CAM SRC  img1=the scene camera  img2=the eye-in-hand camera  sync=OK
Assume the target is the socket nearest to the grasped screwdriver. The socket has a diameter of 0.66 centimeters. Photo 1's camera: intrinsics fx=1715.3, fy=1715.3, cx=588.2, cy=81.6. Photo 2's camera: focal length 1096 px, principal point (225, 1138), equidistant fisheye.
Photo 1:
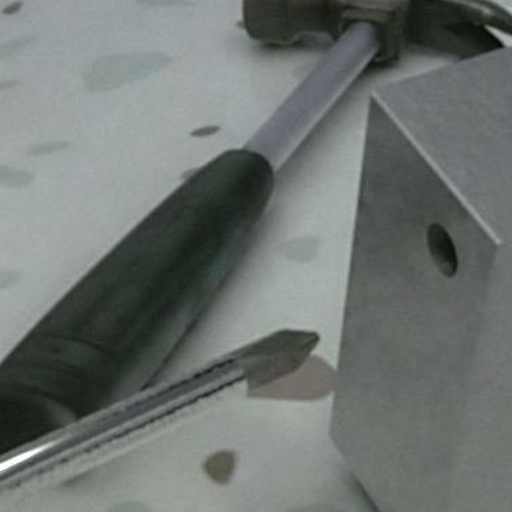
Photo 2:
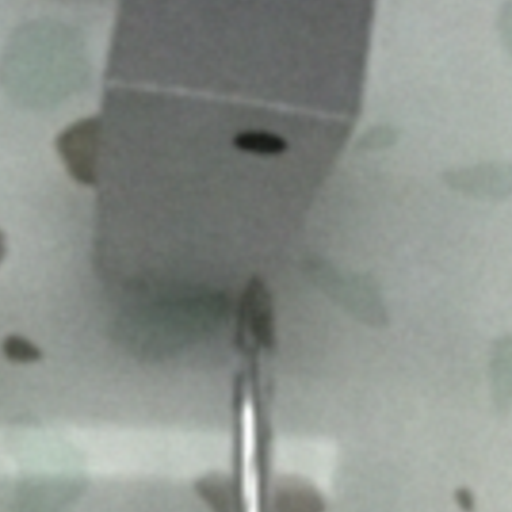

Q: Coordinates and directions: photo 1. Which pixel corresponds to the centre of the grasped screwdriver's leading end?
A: (317, 336)
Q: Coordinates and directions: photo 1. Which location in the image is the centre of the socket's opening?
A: (442, 250)
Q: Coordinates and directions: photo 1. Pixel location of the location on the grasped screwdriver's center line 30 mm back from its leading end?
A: (63, 454)
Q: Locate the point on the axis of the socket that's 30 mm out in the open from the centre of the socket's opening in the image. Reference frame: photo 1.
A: (197, 342)
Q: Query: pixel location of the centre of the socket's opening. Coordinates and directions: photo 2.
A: (259, 143)
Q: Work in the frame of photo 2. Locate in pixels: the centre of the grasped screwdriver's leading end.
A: (256, 275)
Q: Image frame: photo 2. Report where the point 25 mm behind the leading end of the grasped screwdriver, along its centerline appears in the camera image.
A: (252, 468)
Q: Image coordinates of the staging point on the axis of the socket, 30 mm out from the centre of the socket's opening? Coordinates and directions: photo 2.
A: (227, 363)
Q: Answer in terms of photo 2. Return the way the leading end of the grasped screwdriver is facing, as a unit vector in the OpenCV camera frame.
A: [0.02, -0.93, -0.37]
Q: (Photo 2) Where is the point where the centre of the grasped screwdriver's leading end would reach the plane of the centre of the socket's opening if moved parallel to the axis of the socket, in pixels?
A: (273, 159)
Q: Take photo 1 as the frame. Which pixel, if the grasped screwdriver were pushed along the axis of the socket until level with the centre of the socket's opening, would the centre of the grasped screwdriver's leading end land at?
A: (448, 285)
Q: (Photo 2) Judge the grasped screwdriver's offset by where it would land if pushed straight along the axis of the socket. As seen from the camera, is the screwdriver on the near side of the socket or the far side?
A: far
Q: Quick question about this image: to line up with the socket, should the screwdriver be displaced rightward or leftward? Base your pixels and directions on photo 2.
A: It should be displaced leftward.
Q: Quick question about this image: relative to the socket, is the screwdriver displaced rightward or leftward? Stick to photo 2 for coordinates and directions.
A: It's displaced rightward.
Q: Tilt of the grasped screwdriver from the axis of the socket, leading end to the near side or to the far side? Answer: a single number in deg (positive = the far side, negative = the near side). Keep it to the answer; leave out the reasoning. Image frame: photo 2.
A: 1.7
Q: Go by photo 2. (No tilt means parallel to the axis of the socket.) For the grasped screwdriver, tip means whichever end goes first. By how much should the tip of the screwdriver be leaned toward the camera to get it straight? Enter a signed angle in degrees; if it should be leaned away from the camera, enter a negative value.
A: 1.7°
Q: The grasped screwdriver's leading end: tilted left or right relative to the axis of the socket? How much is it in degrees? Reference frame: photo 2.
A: left, 5.9°
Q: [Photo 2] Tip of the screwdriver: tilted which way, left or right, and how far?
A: 5.9° to the left
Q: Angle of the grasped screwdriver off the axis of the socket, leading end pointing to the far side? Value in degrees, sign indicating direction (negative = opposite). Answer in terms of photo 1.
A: 5.2
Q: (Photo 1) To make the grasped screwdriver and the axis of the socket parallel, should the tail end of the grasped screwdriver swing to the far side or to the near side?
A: far side
